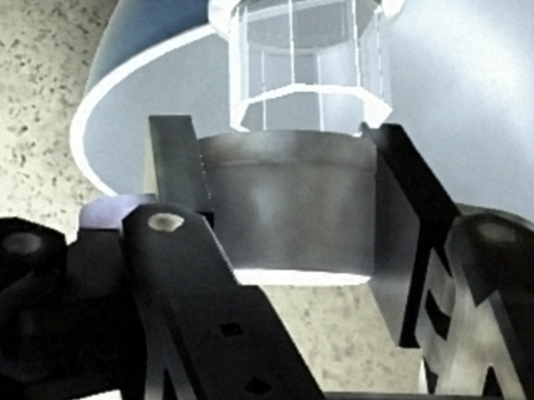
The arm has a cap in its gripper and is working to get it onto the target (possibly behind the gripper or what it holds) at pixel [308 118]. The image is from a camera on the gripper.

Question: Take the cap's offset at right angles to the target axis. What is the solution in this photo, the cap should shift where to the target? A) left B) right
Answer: B
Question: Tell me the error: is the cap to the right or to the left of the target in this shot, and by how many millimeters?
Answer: To the left, 5.0 millimeters
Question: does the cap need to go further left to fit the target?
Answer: no
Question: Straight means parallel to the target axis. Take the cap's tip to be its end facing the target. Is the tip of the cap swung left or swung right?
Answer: It's swung right.
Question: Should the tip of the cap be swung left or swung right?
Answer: It should be swung left.
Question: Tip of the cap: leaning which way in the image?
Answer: Right
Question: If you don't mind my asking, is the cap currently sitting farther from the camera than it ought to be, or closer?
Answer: farther
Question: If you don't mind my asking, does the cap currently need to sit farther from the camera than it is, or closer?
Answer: closer
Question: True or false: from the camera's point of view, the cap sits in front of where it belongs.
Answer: False
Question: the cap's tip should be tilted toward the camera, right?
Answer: no
